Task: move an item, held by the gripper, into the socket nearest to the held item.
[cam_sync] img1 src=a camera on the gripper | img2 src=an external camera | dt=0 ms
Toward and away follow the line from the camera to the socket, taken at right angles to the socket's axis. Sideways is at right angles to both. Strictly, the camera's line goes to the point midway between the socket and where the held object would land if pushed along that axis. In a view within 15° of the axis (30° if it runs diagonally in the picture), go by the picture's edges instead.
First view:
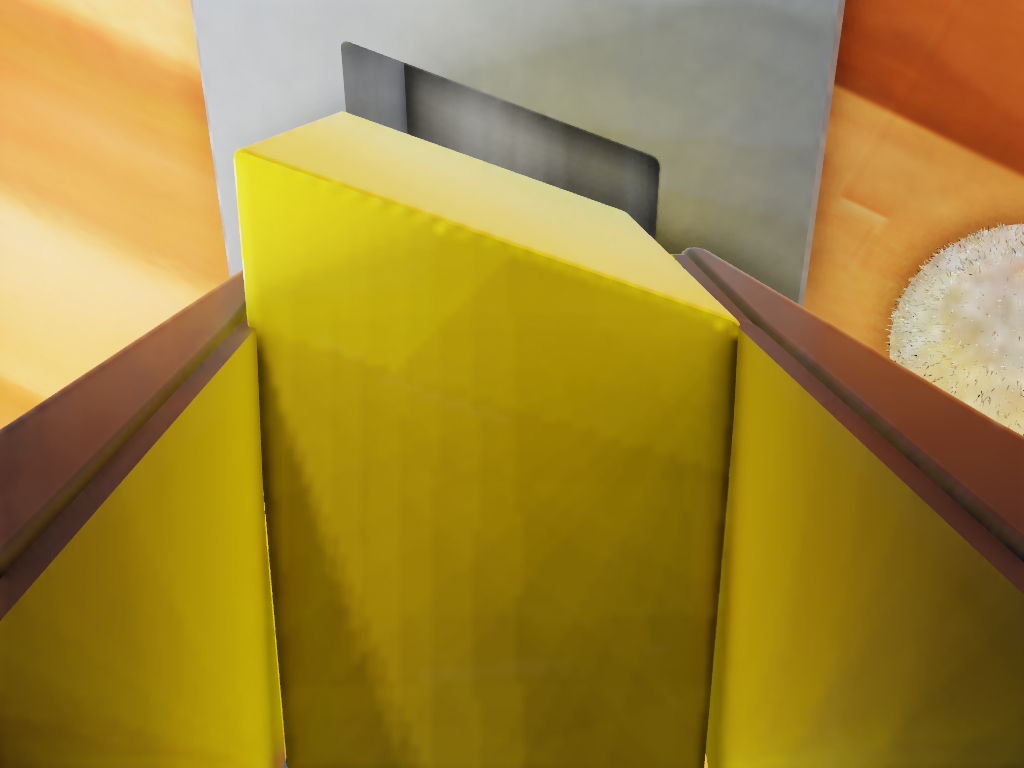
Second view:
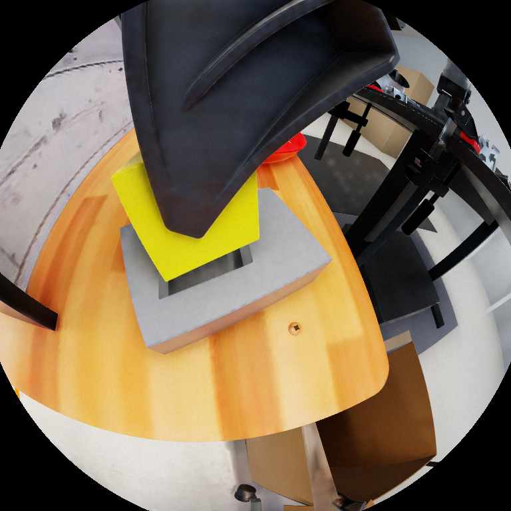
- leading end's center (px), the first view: [487, 362]
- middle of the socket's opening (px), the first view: [501, 306]
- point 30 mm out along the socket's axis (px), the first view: [415, 448]
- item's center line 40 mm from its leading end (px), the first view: [497, 565]
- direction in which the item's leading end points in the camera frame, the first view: [-0.04, -0.32, 0.95]
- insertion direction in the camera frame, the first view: [0.21, -0.43, 0.88]
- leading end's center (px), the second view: [212, 235]
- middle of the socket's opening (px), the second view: [204, 247]
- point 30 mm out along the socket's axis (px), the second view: [203, 191]
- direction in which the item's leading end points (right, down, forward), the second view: [0.05, 0.69, 0.73]
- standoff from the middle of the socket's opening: 6.5 mm
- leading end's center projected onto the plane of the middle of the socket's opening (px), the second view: [212, 244]
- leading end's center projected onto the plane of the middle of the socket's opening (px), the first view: [501, 337]

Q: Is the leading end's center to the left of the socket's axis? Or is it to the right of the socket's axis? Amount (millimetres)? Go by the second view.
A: right, 3.2 mm

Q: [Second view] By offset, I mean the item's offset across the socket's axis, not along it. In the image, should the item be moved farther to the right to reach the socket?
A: No

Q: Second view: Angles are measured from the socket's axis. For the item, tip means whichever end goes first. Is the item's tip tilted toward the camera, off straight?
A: Yes.

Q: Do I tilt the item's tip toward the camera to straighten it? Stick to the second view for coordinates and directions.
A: No.

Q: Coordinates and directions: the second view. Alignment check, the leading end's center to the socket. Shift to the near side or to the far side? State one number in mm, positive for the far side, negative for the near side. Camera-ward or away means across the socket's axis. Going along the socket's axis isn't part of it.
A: -1.3

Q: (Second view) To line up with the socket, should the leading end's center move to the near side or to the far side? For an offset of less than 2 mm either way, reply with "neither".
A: neither

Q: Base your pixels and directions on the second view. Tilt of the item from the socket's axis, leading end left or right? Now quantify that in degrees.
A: right, 11.8°
